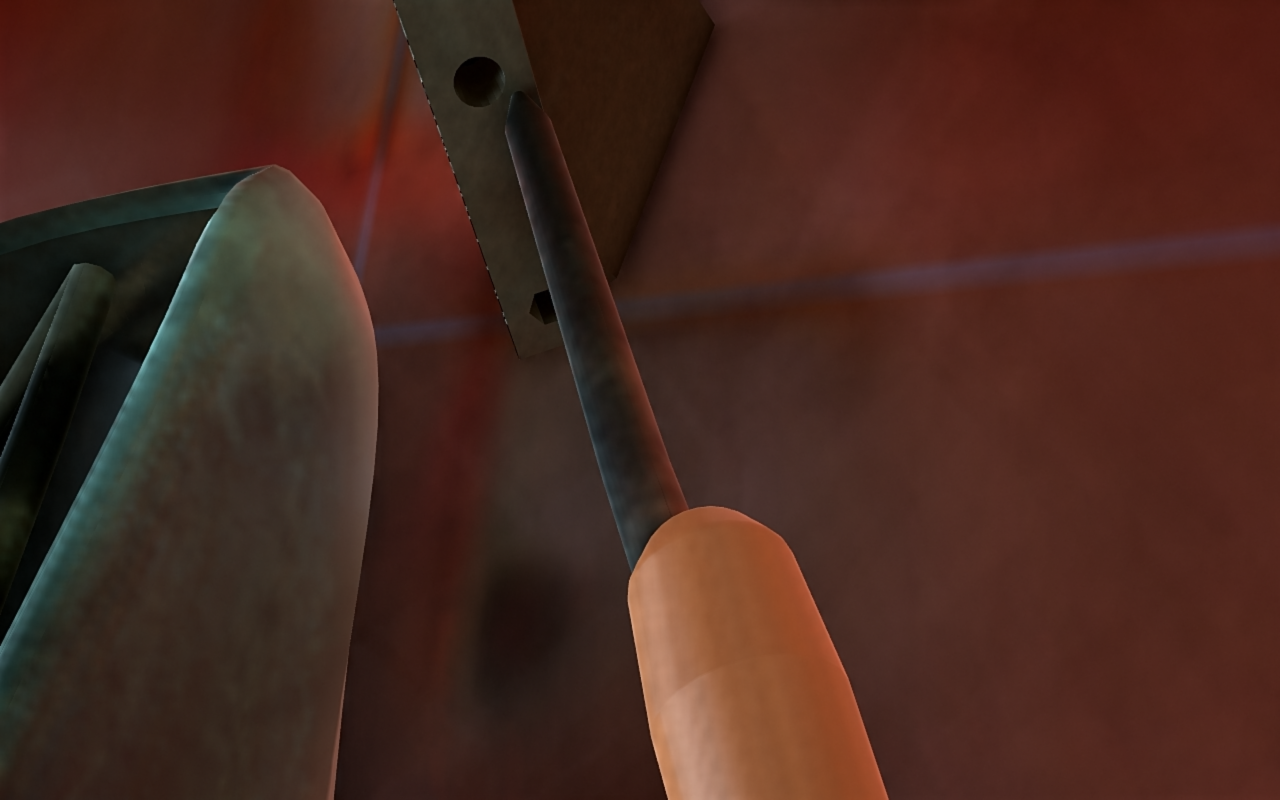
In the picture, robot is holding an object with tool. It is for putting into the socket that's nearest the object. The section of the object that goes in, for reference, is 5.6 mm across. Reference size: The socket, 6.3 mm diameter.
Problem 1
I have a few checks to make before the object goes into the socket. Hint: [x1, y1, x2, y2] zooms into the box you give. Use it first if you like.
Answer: [390, 20, 620, 250]
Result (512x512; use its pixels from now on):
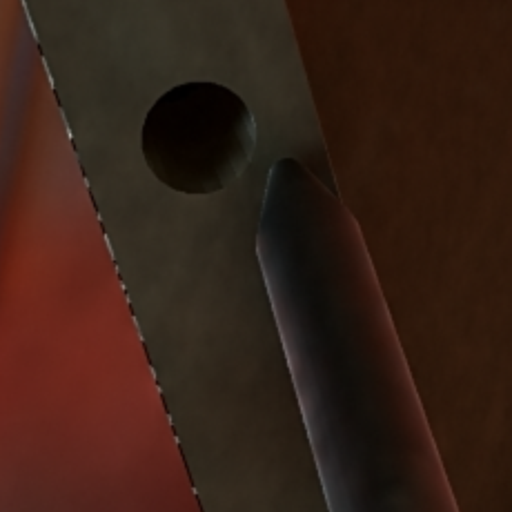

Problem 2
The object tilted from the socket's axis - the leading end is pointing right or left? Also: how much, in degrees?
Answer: Right, 5 degrees

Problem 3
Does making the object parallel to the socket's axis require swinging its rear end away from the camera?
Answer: No

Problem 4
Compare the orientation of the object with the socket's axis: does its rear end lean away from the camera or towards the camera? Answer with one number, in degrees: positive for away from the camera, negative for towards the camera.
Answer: 4

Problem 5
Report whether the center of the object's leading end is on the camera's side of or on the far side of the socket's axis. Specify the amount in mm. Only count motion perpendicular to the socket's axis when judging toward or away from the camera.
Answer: Far side, 4 mm

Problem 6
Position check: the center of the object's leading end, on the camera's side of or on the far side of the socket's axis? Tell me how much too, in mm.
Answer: Far side, 4 mm
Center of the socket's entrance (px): [199, 138]
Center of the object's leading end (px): [287, 174]
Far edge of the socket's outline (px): [223, 189]
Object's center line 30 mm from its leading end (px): [372, 472]
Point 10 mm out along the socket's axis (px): [229, 207]
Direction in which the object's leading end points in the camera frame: [-0.21, -0.66, 0.73]
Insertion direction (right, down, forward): [-0.26, -0.58, 0.77]
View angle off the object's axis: 27 degrees
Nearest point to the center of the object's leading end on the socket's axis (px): [201, 144]
